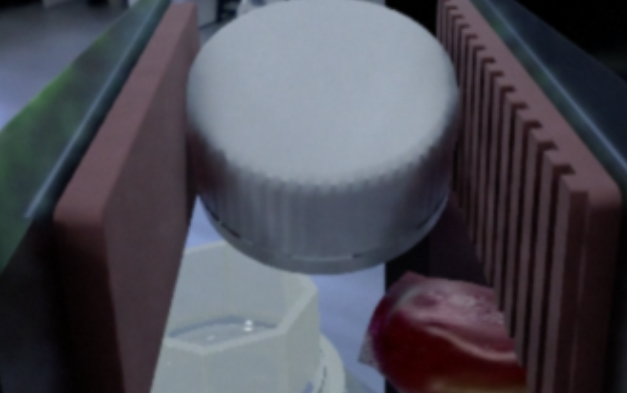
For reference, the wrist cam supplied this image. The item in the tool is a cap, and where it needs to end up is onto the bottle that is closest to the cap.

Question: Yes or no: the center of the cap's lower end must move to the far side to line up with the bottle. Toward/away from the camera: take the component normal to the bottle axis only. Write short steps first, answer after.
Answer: Bottom at (323, 169), bottle at (216, 291)
Gap along the axis ≈ 14.9 mm
Pushed straight on, it lands at (326, 275)
Its miss has a component of 8.0 px to the far side
Scale that way ≈ 4.41 px/mm
Offset = 8.0 / 4.41 = 1.8 mm
Answer: no
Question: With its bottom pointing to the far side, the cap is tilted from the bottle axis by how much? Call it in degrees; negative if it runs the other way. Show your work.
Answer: If it were straight, the cap would be seen about 64° from end-on
It's seen about 41° from end-on
Its back end leans 64 - 41 = 23° to the near side, so its bottom points to the far side
Answer: 23
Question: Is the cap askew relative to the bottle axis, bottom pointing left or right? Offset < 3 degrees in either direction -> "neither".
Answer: neither
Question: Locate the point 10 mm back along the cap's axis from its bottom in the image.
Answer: (322, 110)
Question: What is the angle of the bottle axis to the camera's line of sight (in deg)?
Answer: 57
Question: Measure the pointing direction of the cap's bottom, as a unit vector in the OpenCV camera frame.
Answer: [0.02, 0.67, 0.74]
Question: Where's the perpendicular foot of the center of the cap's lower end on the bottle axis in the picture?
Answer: (206, 183)
